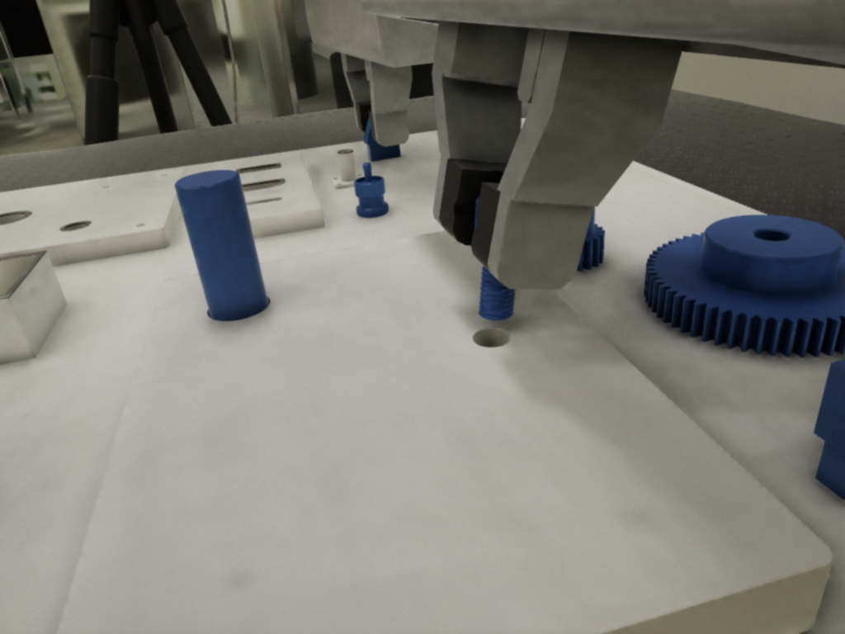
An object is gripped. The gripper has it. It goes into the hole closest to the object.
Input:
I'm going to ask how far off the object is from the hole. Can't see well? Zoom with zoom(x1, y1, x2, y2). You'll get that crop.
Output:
zoom(440, 270, 540, 370)
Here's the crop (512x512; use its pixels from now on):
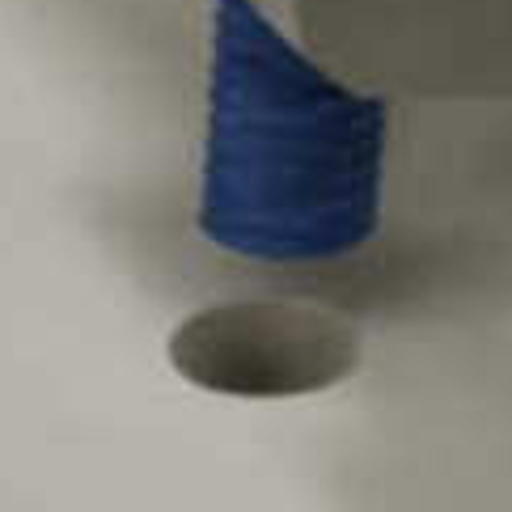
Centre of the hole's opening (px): (268, 343)
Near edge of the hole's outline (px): (269, 393)
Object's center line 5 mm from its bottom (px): (295, 124)
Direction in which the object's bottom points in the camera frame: [-0.02, 0.89, 0.45]
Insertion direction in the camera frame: [0.09, 0.88, 0.46]
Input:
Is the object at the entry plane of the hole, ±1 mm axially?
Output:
No
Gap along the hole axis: 4 mm
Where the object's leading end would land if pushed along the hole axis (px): (289, 290)
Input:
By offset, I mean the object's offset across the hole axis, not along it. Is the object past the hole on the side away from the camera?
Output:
Yes
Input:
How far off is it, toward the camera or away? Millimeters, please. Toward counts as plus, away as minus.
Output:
-5 mm
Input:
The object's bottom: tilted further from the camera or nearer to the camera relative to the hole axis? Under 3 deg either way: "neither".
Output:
neither
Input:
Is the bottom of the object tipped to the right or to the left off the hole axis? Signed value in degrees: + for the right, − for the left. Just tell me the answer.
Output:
-6.3
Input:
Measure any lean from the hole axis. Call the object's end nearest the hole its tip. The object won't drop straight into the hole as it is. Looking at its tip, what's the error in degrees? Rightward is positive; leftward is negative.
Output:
-6.3°
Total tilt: 6.5 deg
